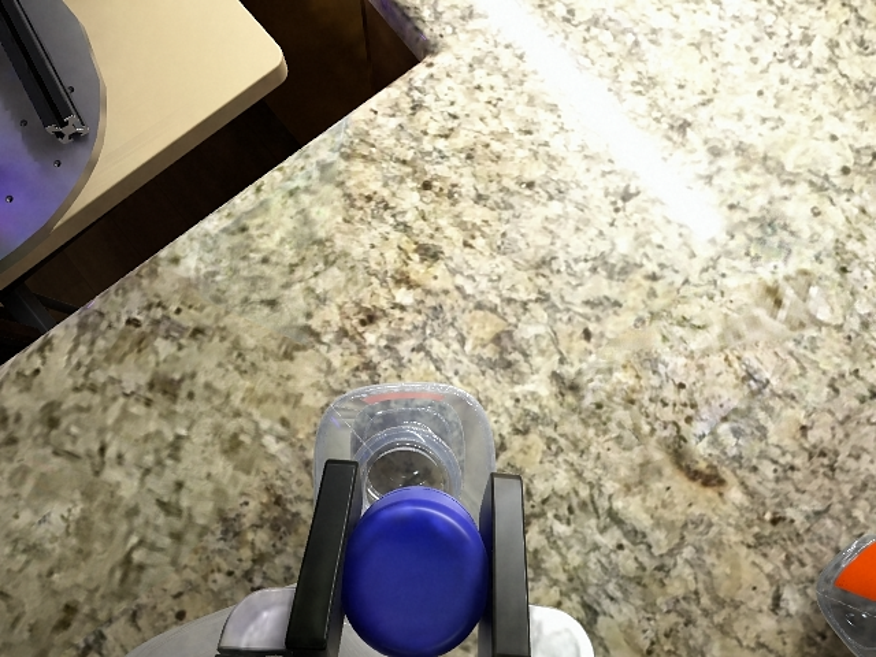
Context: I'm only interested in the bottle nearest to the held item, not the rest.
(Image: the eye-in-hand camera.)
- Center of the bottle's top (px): (403, 493)
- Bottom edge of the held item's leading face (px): (415, 626)
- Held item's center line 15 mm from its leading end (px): (414, 572)
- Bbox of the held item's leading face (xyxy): [349, 486, 482, 626]
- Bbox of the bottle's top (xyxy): [353, 443, 453, 546]
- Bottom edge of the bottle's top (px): (402, 547)
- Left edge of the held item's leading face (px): (349, 555)
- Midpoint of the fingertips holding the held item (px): (422, 484)
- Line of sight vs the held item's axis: 13°
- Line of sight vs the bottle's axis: 7°
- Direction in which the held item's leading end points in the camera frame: [-0.02, 0.17, 0.99]

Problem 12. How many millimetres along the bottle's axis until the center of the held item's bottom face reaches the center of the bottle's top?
Hard to tell from nearly end-on: about 5 to 20 mm. A look from the side would help.
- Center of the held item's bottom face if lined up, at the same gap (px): (403, 497)
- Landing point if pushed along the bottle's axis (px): (416, 547)
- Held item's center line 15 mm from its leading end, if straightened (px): (416, 572)

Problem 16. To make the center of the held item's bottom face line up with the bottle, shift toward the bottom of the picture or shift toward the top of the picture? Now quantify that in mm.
13 mm up

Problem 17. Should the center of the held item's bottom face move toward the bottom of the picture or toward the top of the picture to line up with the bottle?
Up

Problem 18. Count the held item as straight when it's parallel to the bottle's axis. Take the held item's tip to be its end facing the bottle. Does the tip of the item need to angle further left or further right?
Further left

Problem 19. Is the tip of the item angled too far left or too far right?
Too far right

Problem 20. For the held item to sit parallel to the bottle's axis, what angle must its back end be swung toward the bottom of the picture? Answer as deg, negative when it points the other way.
0

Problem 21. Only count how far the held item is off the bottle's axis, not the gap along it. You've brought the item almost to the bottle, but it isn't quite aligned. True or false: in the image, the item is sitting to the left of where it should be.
False

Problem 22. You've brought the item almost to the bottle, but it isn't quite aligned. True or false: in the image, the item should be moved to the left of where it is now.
True
